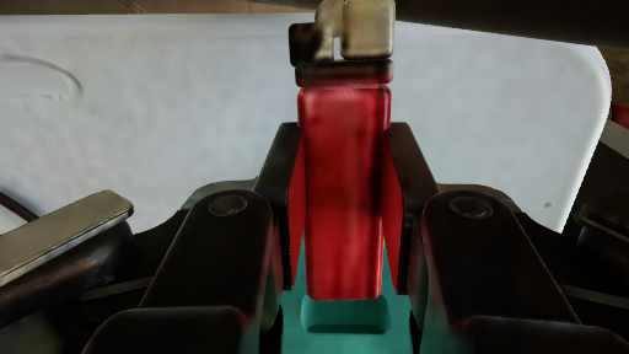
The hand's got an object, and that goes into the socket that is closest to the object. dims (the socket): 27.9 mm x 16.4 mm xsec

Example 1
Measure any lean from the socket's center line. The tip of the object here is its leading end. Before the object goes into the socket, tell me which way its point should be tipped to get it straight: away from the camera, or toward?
Away
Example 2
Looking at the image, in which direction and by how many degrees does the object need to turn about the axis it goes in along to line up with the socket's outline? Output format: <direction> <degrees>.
clockwise 2
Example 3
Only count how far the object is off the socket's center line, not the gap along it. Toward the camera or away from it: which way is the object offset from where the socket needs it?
Toward
